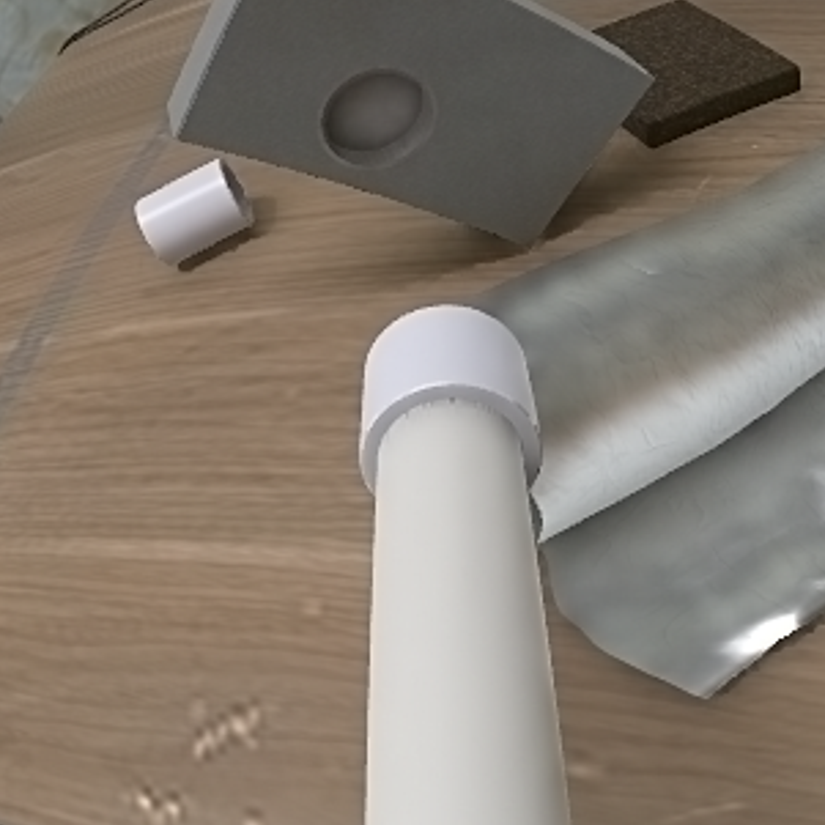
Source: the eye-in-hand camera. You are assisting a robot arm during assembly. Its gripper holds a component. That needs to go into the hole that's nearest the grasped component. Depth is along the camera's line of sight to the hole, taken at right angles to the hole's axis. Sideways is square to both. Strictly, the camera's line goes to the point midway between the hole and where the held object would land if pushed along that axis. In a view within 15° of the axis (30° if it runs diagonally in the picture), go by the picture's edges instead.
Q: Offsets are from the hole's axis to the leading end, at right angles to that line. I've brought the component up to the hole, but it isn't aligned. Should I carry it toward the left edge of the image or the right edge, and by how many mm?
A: The right edge, 15 mm
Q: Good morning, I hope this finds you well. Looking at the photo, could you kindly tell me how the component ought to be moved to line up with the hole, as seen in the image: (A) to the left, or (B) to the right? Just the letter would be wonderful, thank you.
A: B
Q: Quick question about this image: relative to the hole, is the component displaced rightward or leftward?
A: It's displaced leftward.
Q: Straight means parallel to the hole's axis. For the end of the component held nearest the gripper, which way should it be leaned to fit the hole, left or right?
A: right
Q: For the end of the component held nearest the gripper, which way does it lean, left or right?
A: left
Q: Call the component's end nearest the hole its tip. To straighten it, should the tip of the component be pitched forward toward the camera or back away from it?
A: The tip should be pitched forward toward the camera.
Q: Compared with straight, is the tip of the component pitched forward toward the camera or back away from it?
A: The tip is pitched back away from the camera.
